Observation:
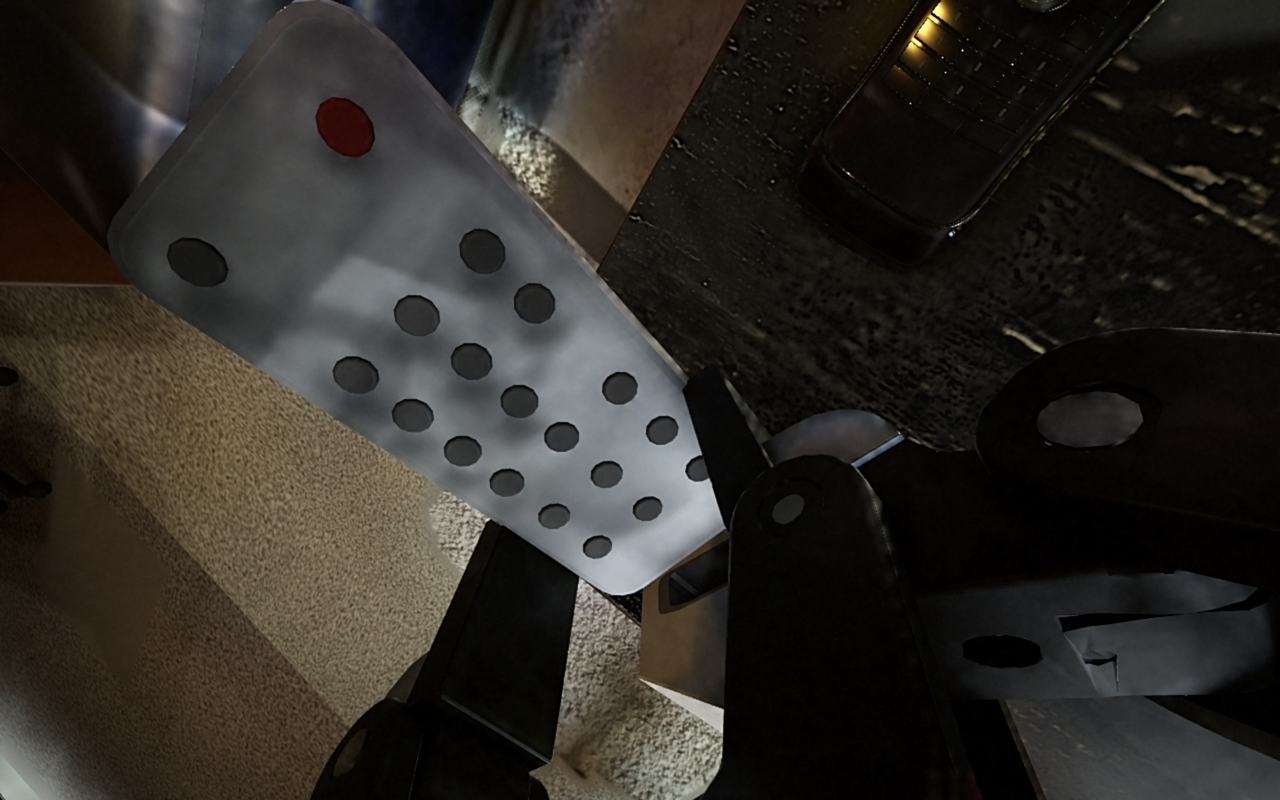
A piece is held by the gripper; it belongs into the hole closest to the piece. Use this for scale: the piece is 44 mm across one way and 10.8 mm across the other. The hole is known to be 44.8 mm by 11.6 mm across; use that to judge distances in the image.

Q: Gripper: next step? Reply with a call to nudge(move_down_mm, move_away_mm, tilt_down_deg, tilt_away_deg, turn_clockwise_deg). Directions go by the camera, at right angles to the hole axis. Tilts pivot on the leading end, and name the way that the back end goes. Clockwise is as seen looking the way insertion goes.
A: nudge(-2.5, 9.7, 0, 8, 11)
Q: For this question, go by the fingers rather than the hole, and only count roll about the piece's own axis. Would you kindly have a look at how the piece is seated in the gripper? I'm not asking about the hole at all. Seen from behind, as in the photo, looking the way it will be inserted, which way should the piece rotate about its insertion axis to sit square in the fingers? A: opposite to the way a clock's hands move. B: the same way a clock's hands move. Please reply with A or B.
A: B
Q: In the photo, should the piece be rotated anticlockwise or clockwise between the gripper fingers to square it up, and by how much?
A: It should be rotated 6° clockwise between the fingers.
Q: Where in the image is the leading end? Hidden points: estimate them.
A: (693, 534)
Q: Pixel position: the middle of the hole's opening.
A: (734, 557)
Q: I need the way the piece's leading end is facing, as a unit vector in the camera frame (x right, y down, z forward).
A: [0.62, 0.63, 0.47]
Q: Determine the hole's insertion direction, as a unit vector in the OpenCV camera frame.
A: [0.68, 0.65, 0.34]
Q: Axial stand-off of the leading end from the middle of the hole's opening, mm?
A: 21.4 mm
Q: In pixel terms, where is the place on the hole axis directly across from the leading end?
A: (681, 510)
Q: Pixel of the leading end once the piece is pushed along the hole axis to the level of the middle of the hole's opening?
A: (750, 584)
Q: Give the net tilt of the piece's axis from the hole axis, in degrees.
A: 8
